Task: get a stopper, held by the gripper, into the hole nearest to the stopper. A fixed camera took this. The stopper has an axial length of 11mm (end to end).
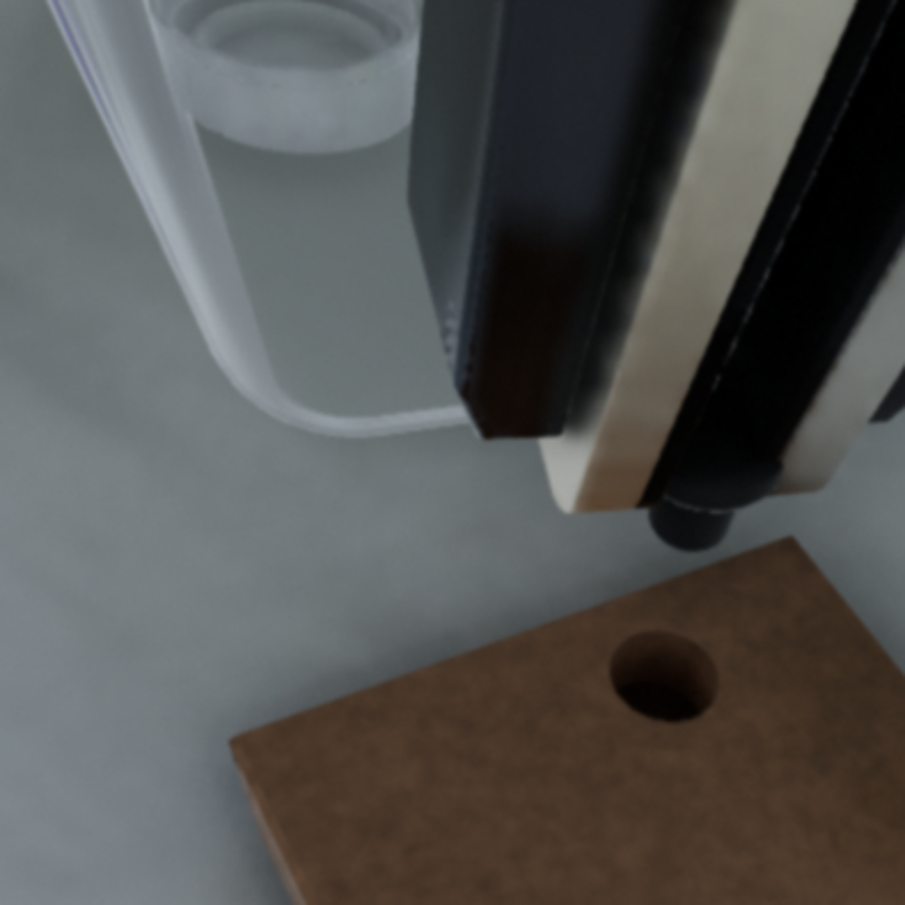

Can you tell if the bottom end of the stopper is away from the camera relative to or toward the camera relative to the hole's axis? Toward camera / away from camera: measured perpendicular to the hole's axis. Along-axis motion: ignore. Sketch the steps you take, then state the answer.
Lower end at (687,523), hole at (665,674)
Gap along the axis ≈ 11.8 mm
Pushed straight in, it lands at (662,626)
Its miss has a component of 45.8 px away from the camera
Scale that way ≈ 9.69 px/mm
Offset = 45.8 / 9.69 = 4.7 mm
Answer: away

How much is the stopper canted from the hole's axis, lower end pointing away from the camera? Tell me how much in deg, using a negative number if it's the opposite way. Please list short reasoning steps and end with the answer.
If it were straight, the stopper would be seen about 46° from end-on
It's seen about 38° from end-on
Its back end leans 46 - 38 = 8° toward the camera, so its lower end points away from the camera
Answer: 8

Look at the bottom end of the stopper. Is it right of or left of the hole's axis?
left
